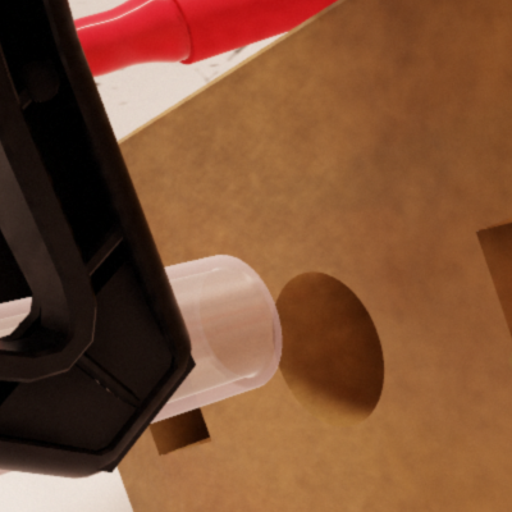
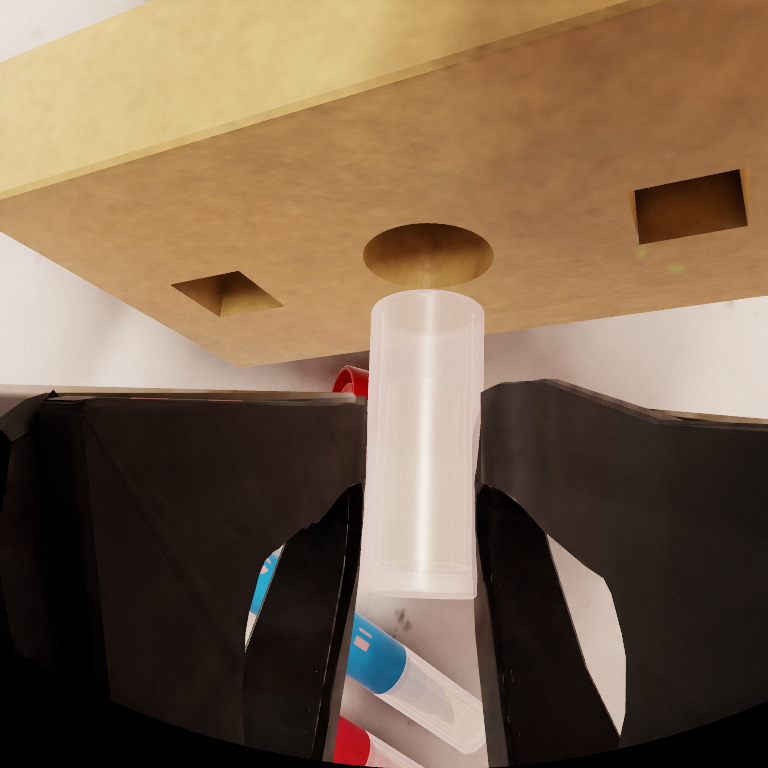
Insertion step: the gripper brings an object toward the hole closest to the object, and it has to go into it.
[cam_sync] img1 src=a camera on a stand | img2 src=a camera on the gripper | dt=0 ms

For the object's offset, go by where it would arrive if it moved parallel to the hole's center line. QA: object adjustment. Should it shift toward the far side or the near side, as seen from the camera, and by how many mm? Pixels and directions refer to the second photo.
Far side, 7 mm
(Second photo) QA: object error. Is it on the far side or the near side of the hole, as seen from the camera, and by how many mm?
Near side, 7 mm
